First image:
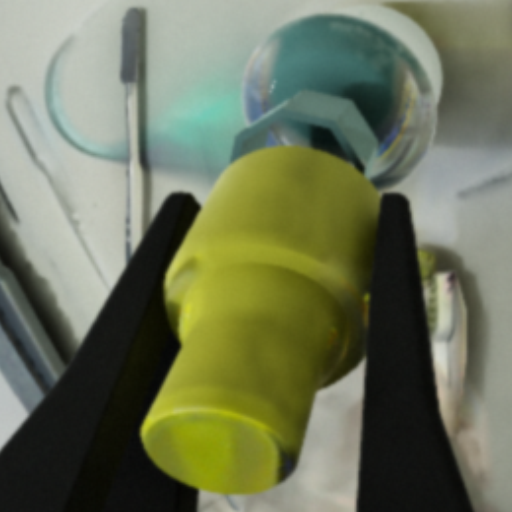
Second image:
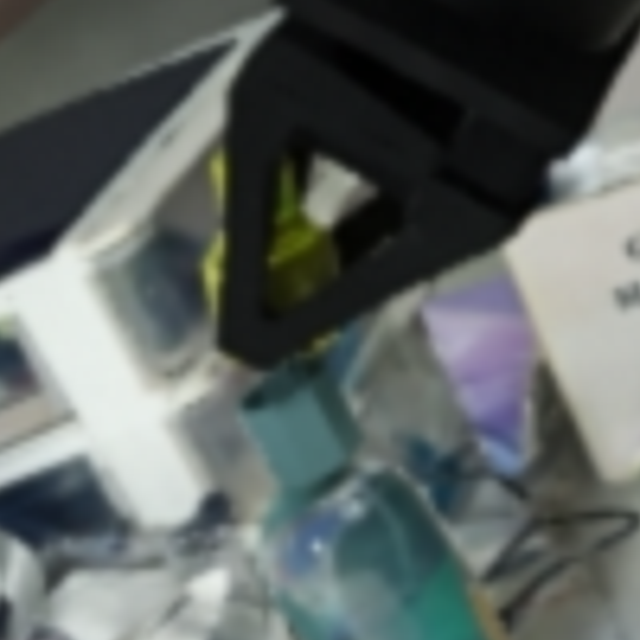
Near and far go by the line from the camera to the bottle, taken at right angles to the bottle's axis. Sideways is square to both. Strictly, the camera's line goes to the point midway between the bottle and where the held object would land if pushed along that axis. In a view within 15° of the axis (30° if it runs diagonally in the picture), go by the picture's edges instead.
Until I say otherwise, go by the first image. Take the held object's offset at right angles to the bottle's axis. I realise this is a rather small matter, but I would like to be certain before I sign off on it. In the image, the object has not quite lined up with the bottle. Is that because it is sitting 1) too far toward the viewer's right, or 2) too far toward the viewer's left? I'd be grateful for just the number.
1
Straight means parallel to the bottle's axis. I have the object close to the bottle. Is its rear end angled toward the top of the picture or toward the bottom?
Bottom
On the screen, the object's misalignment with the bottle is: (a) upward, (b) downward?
(b) downward
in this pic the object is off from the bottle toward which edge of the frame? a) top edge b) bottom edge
b
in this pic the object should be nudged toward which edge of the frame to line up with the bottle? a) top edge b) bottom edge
a
